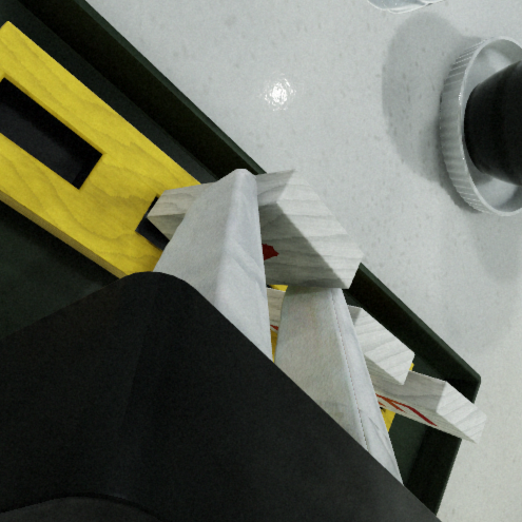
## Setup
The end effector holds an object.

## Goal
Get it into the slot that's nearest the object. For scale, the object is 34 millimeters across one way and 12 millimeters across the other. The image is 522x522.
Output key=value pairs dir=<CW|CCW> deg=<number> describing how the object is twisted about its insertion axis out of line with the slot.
dir=CW deg=7
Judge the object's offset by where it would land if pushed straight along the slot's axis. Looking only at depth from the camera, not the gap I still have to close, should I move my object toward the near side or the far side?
Toward the far side.
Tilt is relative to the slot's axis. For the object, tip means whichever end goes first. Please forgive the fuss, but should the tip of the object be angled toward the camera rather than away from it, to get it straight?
No
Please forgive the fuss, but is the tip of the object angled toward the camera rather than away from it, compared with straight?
Yes
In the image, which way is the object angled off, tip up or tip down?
Tip down
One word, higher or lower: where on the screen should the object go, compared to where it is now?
lower
